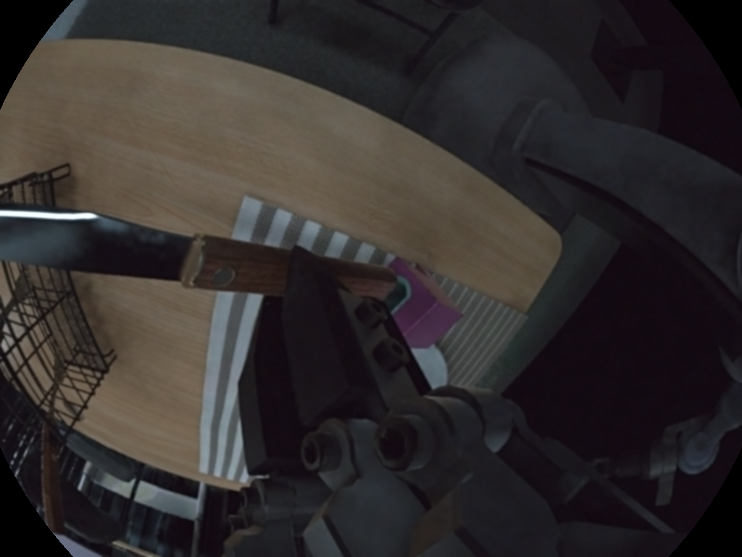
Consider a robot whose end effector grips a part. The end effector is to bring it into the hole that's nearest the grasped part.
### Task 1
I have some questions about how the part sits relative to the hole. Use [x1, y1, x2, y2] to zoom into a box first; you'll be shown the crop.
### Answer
[300, 240, 410, 350]
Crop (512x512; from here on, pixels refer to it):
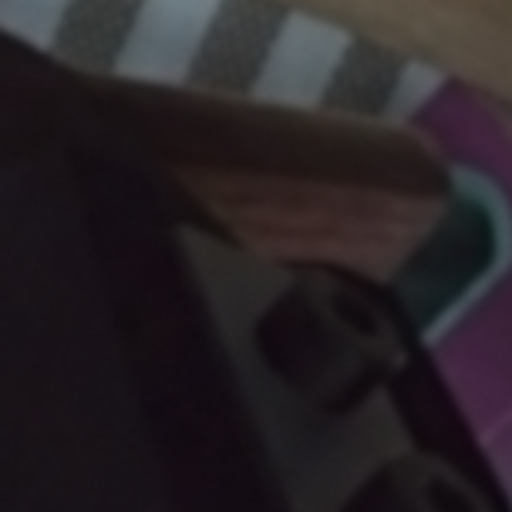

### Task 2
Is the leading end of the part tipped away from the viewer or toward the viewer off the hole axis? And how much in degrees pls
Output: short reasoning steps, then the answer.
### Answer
Leading end at [388, 209]
30 mm back along its center line: [228, 188]
If it were straight, that would be at [228, 136]
The difference has a component of 17.5 px toward the viewer
At about 8.6 px/mm, that's 17.5 / 8.6 = 2.0 mm
Its rear end leans asin(2.0 / 30) = 4° that way, so its leading end points away from the viewer
So: away, 4°

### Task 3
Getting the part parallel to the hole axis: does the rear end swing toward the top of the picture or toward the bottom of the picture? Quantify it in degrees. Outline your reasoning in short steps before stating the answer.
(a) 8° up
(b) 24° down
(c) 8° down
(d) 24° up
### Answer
Leading end at [388, 209]
30 mm back along its center line: [228, 188]
If it were straight, that would be at [228, 136]
The difference has a component of 47.4 px toward the bottom of the picture
At about 11.11 px/mm, that's 47.4 / 11.11 = 4.3 mm
Its rear end leans asin(4.3 / 30) = 8° that way, so its leading end points toward the top of the picture
So: a

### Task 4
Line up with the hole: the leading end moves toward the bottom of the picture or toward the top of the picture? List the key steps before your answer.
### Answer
Leading end at [388, 209], hole at [419, 265]
Gap along the axis ≈ 8.9 mm
Pushed straight in, it lands at [426, 225]
Its miss has a component of 38.8 px toward the top of the picture
Scale that way ≈ 8.72 px/mm
Offset = 38.8 / 8.72 = 4.4 mm
So: down
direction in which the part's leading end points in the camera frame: [0.52, 0.08, 0.85]
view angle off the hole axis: 30°
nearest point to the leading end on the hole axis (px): [381, 250]
